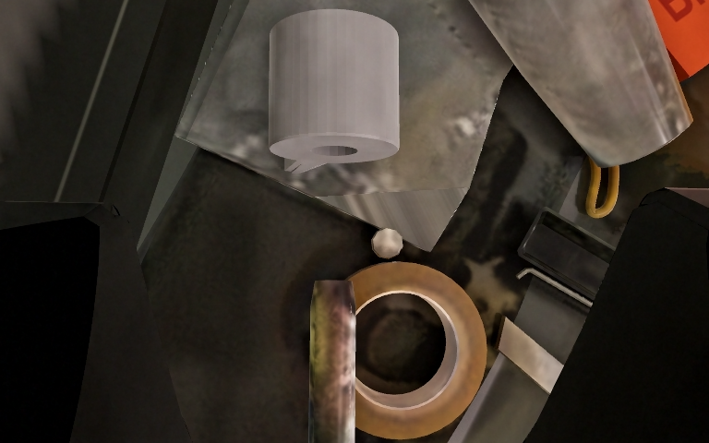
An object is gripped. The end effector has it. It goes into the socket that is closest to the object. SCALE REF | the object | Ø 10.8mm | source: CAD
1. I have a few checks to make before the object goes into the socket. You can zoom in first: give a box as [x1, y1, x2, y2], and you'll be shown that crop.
[190, 53, 580, 443]
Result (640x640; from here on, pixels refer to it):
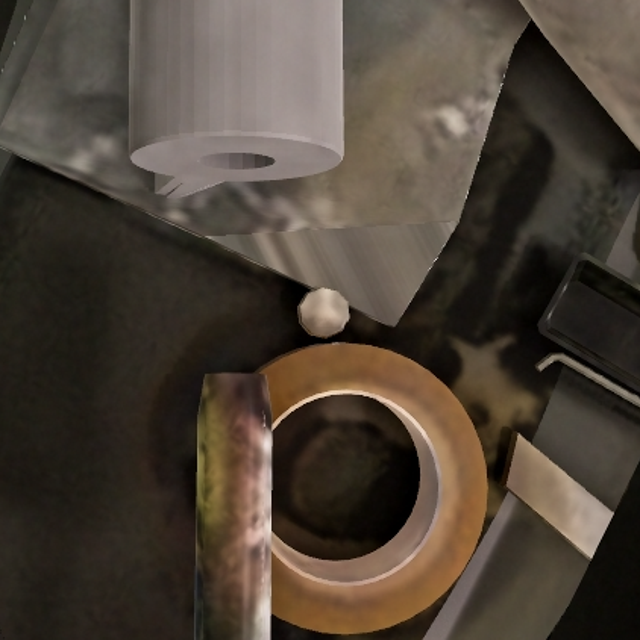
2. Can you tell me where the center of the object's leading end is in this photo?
[235, 374]
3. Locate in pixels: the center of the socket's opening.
[236, 161]
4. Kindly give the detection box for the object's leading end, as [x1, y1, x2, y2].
[203, 372, 267, 376]
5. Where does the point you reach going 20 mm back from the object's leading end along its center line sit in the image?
[233, 515]
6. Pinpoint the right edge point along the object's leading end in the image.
[268, 374]
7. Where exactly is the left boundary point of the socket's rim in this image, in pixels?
[197, 161]
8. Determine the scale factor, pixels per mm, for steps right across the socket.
6.6
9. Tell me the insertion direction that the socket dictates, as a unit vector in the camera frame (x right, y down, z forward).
[0.00, -1.00, 0.07]
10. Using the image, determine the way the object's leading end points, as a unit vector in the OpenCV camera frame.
[0.01, -0.99, 0.17]
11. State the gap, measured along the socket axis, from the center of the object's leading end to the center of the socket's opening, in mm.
32.3
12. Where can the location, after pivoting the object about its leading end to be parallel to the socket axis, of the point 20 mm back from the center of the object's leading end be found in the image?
[235, 513]
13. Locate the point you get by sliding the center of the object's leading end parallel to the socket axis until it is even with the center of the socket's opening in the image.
[236, 157]
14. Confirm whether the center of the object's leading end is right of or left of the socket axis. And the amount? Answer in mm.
0.1 mm left
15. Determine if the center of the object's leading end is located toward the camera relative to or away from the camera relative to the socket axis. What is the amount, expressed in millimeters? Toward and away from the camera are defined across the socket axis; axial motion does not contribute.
2.7 mm toward
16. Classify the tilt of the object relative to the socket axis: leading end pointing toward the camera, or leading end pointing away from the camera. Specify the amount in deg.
5° away
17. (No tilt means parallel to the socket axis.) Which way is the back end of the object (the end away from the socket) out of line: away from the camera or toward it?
Toward it
